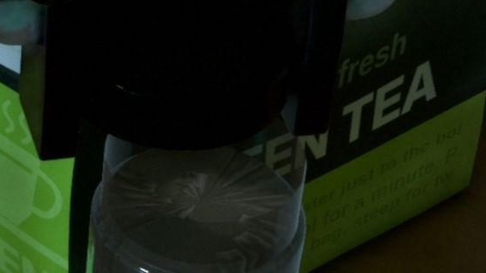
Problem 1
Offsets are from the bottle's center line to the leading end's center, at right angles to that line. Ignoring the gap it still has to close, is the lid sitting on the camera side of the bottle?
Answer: No

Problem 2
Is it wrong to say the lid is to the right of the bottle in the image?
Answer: Yes

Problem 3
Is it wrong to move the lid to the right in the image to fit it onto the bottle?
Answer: No
